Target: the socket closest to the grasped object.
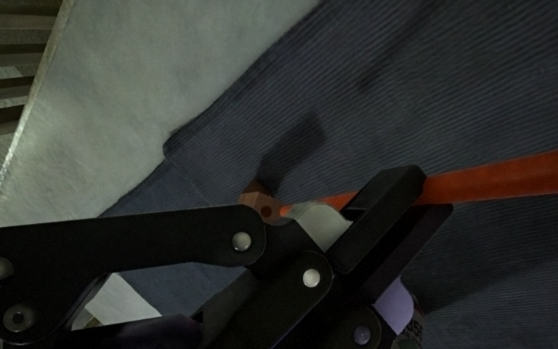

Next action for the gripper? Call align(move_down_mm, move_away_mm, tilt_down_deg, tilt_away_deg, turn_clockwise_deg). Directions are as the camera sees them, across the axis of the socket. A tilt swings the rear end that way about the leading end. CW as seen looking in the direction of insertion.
align(-0.3, 0.0, 3, 10, 0)
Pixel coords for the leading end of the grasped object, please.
x=285, y=212
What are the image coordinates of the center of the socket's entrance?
x=266, y=211
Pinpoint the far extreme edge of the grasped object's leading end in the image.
x=291, y=212
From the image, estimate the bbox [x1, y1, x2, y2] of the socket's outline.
[260, 205, 271, 217]
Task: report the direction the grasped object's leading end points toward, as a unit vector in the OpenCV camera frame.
[-0.30, 0.16, 0.94]
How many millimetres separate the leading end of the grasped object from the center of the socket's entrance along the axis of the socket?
30 mm
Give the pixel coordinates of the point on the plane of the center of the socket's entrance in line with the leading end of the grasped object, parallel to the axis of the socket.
x=266, y=212
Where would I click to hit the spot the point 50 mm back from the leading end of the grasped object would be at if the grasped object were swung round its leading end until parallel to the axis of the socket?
x=330, y=212
